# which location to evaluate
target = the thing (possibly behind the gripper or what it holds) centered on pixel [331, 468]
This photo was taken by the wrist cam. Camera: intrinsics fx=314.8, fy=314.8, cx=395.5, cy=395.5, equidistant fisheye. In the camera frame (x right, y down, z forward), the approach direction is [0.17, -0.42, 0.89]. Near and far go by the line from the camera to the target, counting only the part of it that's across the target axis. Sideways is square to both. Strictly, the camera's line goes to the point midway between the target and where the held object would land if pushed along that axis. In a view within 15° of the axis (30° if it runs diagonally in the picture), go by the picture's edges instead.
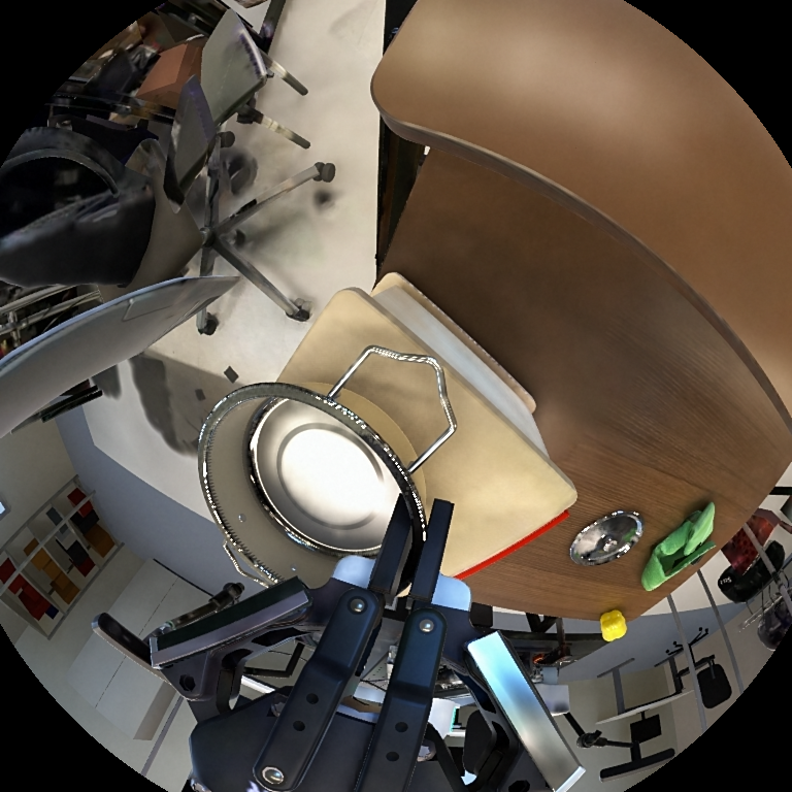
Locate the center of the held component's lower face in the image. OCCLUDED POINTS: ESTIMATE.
(327, 479)
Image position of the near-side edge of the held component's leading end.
(373, 403)
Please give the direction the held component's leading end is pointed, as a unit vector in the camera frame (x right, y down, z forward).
[0.25, -0.22, 0.94]
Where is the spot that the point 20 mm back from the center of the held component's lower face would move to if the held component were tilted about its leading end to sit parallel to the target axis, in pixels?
(310, 510)
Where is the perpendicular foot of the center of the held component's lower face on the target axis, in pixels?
(321, 485)
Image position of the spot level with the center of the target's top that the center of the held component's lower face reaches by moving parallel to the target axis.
(337, 462)
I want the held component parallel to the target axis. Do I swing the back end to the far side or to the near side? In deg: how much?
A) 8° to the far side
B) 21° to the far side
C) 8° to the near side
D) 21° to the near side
A
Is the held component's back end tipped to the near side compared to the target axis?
yes
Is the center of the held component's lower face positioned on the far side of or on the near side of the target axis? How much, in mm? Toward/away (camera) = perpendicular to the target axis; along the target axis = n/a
near side, 5.3 mm
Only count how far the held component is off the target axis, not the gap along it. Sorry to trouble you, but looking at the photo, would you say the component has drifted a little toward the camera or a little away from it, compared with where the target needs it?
toward
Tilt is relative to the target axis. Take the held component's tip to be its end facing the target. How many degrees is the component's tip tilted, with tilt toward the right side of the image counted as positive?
10°
